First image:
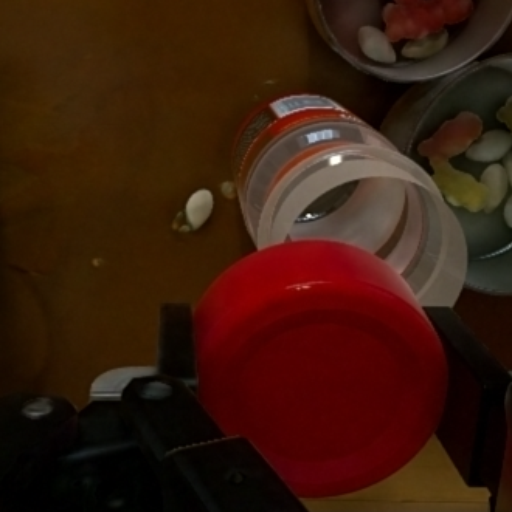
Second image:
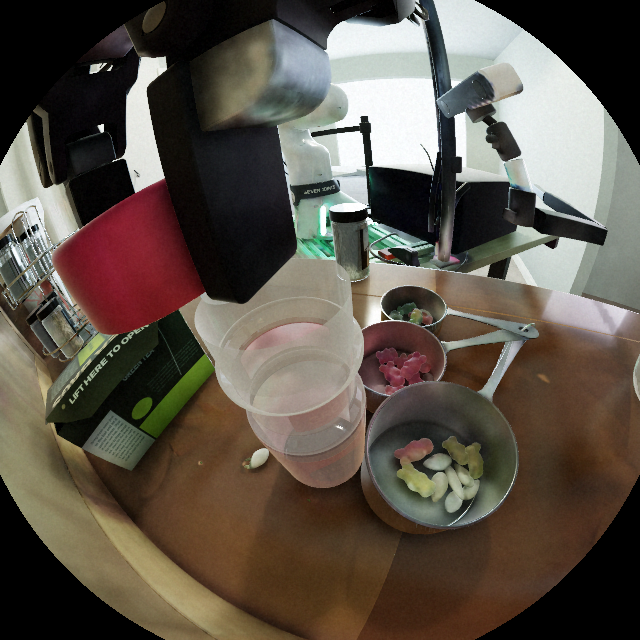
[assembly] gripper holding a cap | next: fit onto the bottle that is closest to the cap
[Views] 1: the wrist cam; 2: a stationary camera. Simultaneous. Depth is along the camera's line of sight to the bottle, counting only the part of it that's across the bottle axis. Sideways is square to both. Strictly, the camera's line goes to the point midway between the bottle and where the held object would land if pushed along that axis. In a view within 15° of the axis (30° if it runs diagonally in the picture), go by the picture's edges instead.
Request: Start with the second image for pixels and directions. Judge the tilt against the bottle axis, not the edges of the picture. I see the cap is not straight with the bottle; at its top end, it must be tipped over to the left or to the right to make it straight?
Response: It must be tipped to the right.

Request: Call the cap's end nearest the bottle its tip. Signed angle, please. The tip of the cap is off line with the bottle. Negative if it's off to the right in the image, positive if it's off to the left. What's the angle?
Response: -3.2°

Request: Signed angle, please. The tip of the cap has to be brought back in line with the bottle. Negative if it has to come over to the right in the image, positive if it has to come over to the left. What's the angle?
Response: 3.2°

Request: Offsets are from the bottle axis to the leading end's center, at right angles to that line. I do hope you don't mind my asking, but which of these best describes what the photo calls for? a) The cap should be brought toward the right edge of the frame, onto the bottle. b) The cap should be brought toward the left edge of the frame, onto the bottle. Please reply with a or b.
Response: a

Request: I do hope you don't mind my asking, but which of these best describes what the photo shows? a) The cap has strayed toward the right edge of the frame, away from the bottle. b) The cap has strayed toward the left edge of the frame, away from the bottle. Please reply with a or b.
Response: b

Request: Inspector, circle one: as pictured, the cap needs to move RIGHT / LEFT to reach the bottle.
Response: Right

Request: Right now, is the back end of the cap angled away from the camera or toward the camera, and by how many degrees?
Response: Toward the camera, 3.1 degrees
